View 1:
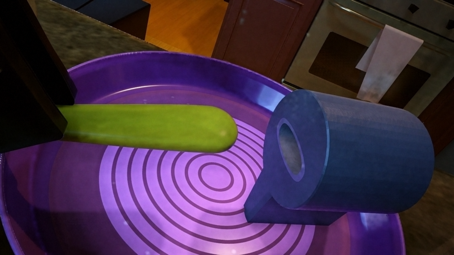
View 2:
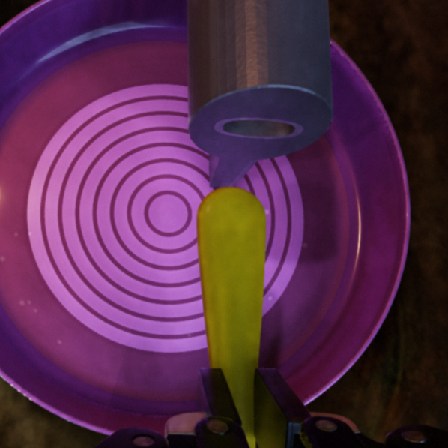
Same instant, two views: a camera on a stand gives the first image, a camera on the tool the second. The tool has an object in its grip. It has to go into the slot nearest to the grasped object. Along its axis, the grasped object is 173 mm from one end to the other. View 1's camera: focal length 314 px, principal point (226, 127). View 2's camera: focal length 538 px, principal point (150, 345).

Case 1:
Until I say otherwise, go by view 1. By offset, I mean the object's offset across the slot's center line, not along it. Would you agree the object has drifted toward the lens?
No

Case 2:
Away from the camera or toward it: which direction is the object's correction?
Toward the camera.

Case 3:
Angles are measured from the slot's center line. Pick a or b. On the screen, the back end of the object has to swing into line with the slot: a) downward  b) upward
b

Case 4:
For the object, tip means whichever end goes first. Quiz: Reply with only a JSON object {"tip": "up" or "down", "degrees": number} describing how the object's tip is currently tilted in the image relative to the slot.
{"tip": "up", "degrees": 5}

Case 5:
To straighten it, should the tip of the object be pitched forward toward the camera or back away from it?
The tip should be pitched back away from the camera.

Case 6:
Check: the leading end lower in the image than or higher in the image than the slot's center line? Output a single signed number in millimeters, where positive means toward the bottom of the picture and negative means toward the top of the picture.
-4

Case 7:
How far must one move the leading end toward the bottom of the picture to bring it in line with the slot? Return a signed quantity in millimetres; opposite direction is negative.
4
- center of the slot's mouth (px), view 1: (289, 147)
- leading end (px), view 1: (237, 129)
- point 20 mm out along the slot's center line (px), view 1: (242, 141)
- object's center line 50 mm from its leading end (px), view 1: (101, 122)
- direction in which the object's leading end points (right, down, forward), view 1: [0.96, 0.05, 0.28]
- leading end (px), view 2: (230, 187)
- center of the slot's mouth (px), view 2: (258, 128)
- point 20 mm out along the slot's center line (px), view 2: (260, 186)
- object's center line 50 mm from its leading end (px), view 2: (232, 340)
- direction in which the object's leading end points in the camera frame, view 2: [-0.01, -1.00, 0.02]
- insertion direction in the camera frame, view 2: [0.00, -0.99, 0.12]
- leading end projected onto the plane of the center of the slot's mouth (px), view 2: (229, 130)
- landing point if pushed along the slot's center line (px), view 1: (280, 135)

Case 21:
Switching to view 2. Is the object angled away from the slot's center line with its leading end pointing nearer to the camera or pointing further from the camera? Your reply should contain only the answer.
nearer
